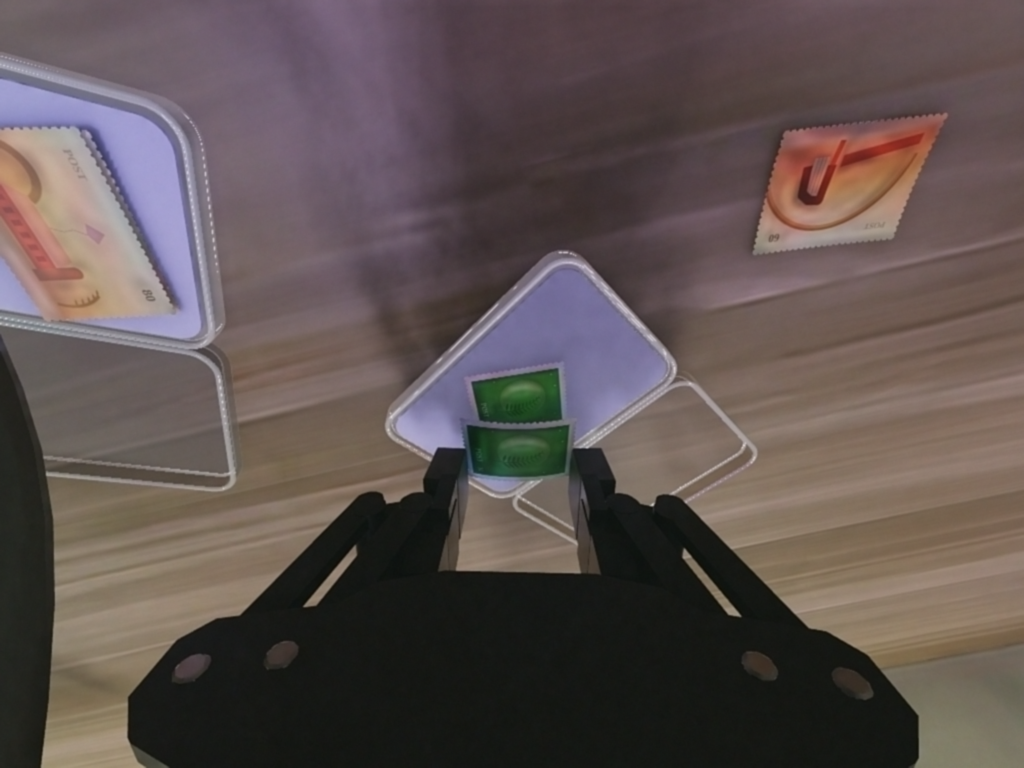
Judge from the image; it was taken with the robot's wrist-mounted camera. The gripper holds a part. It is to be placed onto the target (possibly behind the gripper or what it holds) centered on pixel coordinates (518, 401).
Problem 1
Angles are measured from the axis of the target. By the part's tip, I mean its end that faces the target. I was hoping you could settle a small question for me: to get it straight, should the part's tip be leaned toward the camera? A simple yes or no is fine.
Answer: No

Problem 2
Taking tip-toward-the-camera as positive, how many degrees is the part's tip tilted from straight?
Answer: 5 degrees

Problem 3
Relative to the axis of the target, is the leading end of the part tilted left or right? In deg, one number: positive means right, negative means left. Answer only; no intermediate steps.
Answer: 7

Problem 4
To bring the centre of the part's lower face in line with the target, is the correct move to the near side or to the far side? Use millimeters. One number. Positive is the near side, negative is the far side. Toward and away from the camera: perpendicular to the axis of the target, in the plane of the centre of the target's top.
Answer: -0.3

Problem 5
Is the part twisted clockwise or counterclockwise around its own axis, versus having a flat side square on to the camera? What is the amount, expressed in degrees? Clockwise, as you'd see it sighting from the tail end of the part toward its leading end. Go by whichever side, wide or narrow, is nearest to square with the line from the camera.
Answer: counterclockwise, 1°

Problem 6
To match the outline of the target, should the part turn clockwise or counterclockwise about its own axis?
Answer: counterclockwise

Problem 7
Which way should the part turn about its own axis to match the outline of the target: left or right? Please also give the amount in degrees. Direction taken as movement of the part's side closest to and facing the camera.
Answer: left, 5°
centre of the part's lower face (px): [518, 447]
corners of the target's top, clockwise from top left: [463, 376], [564, 361], [568, 423], [477, 437]
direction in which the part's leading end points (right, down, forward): [0.01, -0.68, 0.74]
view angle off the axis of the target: 39°
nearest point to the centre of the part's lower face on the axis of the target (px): [526, 447]
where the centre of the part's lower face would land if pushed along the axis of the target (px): [511, 401]
